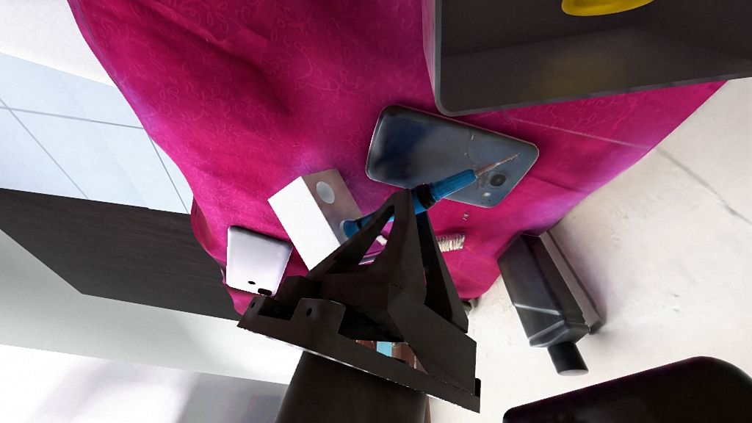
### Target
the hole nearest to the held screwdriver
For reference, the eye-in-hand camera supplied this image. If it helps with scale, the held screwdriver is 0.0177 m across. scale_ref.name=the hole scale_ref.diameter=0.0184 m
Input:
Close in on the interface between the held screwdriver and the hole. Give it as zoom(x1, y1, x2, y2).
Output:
zoom(290, 180, 390, 280)
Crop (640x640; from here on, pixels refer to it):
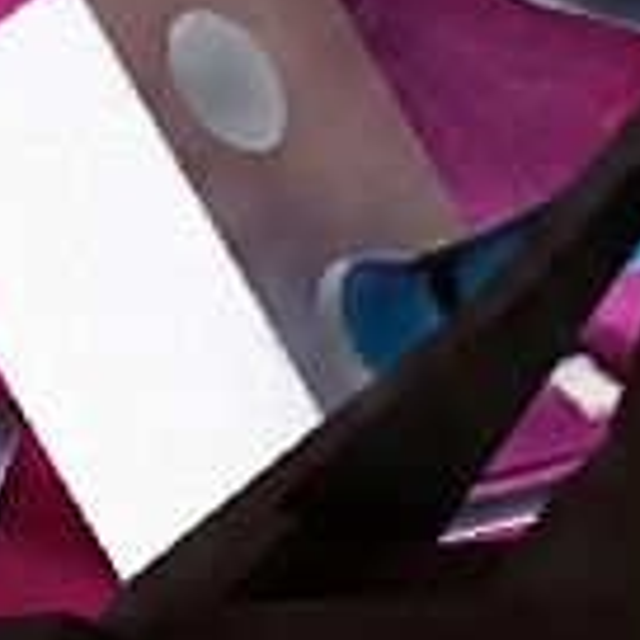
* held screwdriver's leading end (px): [388, 323]
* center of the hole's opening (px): [371, 331]
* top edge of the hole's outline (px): [338, 262]
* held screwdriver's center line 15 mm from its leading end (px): [483, 280]
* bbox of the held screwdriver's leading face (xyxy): [336, 255, 436, 393]
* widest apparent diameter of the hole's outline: 153 px
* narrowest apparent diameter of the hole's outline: 90 px
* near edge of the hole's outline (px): [329, 351]
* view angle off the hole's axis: 54°
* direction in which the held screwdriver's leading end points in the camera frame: [-0.79, 0.37, 0.49]
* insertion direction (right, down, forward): [-0.79, 0.40, 0.47]
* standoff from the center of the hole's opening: 1.4 mm
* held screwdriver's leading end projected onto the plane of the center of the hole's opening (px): [379, 328]
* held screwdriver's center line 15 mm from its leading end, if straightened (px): [483, 277]
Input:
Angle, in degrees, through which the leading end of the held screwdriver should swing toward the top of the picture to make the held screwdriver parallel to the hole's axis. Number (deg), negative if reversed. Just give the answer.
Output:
-1
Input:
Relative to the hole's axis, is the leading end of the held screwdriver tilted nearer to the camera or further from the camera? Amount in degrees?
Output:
further, 1°
